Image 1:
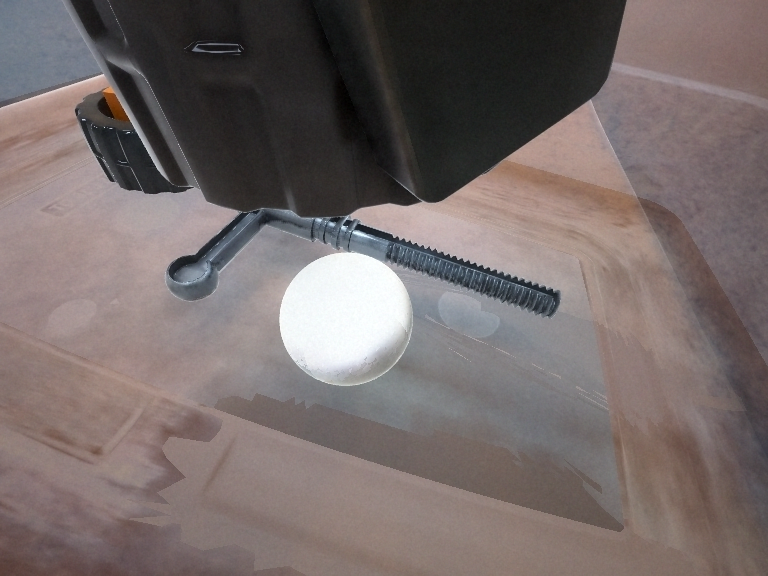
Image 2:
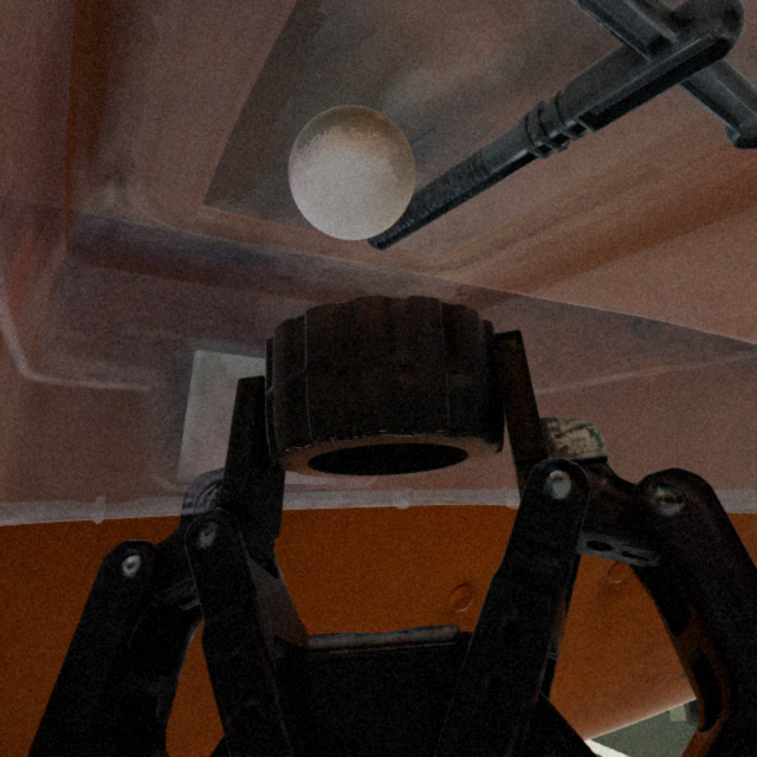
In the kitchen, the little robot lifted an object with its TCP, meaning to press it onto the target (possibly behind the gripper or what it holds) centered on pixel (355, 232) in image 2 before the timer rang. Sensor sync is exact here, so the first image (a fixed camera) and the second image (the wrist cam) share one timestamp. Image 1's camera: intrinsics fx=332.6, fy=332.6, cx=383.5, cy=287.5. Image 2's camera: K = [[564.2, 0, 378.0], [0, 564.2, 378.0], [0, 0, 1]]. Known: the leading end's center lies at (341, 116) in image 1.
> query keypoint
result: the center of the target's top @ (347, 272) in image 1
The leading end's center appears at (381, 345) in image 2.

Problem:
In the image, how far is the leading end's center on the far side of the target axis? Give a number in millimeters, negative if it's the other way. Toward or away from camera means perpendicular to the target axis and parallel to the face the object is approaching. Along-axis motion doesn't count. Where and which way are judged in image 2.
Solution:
0

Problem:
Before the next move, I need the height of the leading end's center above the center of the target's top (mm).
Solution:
34

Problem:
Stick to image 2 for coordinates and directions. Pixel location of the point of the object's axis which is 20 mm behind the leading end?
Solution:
(385, 416)

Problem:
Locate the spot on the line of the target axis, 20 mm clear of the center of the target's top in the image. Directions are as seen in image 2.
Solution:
(358, 298)

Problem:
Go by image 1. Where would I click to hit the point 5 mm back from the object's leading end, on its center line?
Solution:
(337, 85)

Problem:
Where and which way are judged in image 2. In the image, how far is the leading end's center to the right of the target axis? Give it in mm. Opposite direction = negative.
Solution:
6

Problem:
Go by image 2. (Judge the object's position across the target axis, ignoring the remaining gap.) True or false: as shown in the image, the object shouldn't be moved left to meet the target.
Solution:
False

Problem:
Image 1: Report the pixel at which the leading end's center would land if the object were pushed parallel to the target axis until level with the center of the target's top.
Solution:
(343, 256)

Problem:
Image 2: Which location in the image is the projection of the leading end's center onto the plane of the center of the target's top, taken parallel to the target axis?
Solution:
(374, 231)

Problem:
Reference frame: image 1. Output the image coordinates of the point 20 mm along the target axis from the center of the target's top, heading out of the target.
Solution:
(347, 200)

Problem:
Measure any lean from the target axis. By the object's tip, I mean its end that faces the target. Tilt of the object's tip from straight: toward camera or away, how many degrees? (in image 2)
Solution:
Away, 6°

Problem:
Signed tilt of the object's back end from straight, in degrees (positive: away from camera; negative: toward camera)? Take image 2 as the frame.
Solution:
-6°

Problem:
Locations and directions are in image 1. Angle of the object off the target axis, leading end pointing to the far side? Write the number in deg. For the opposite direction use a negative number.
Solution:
1

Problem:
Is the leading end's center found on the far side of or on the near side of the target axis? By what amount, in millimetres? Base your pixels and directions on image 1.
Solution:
6 mm to the far side

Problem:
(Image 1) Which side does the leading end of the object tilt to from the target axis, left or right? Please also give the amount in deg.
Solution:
6° right

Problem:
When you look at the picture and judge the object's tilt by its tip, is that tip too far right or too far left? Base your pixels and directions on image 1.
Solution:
The tip is too far right.
